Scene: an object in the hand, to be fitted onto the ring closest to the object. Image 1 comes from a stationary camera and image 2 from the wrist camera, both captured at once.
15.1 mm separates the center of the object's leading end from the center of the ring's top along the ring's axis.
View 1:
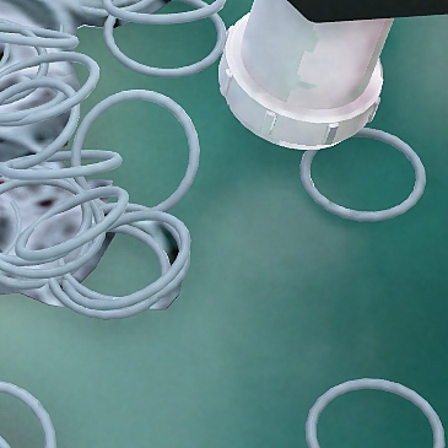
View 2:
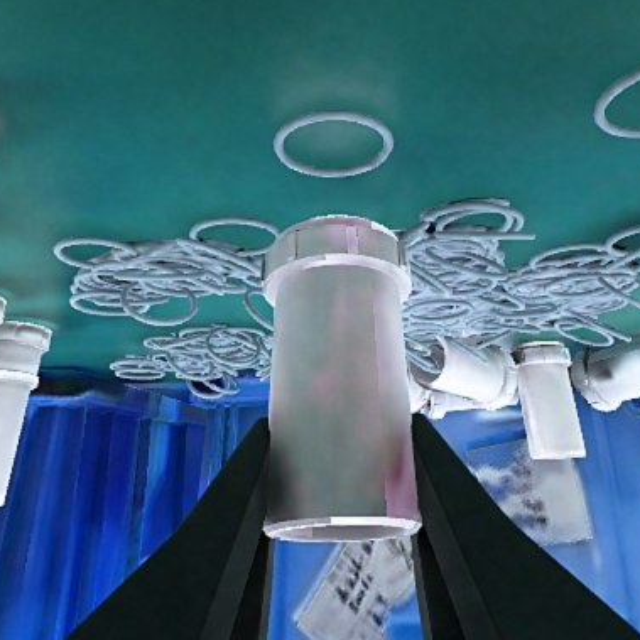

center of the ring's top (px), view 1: [363, 170]
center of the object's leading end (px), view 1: [291, 98]
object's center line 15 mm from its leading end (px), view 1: [311, 42]
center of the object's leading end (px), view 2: [336, 248]
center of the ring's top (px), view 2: [333, 149]
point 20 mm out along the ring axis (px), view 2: [335, 242]
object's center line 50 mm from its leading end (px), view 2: [342, 530]
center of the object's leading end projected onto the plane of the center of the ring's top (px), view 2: [334, 184]
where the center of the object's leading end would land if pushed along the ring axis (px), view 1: [284, 154]
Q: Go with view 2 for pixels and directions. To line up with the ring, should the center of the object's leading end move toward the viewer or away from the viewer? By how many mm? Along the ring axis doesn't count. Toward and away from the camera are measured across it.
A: toward, 15 mm
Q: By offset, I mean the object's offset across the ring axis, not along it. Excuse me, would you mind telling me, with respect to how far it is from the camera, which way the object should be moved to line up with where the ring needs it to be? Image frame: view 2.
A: Nearer the camera
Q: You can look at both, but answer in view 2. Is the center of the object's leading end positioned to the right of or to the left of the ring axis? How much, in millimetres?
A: 0 mm
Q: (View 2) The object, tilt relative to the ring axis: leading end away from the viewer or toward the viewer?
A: away
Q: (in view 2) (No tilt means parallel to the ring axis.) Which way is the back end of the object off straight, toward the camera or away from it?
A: Toward the camera, by 9°.
